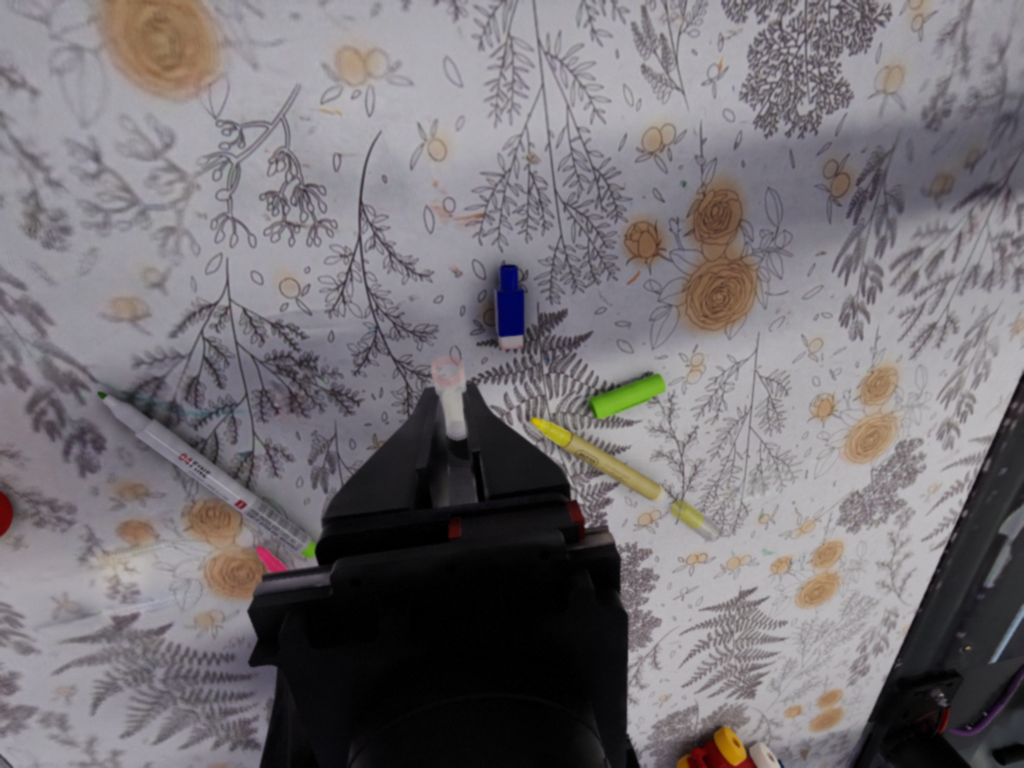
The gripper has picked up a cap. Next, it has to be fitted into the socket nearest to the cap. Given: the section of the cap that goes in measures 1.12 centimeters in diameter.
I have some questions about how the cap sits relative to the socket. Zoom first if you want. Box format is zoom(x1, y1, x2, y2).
zoom(380, 340, 530, 490)
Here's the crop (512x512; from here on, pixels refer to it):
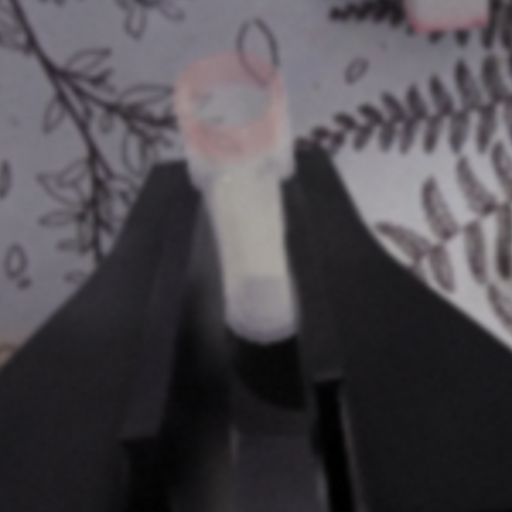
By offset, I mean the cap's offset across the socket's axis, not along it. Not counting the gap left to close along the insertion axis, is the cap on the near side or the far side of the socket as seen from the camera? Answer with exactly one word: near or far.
far
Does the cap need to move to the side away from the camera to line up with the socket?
No
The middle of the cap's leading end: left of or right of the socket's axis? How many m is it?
Left, 0.005 m
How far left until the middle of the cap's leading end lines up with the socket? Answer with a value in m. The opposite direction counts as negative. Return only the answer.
-0.005
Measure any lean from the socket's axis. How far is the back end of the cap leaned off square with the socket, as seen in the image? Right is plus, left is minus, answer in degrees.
-11°
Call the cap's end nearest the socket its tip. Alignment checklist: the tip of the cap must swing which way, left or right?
left
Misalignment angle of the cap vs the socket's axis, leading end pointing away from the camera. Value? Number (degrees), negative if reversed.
+7
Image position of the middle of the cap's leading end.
(268, 304)
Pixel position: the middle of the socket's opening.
(299, 354)
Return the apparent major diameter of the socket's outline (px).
136 px
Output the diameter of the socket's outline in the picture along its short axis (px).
109 px
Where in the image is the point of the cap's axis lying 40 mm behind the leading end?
(229, 97)
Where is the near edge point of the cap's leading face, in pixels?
(261, 343)
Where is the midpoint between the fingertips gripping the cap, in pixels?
(260, 265)
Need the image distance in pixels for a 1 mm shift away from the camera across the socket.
6.6
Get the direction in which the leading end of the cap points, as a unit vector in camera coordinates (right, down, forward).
[0.01, 0.61, 0.79]
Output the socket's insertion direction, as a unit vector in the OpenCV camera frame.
[-0.18, 0.68, 0.71]
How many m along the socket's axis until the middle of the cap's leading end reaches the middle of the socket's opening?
0.001 m
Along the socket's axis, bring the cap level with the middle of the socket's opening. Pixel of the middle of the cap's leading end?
(266, 312)
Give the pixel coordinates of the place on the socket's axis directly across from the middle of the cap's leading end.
(300, 347)
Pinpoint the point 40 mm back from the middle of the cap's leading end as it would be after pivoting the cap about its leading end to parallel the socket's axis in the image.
(307, 70)
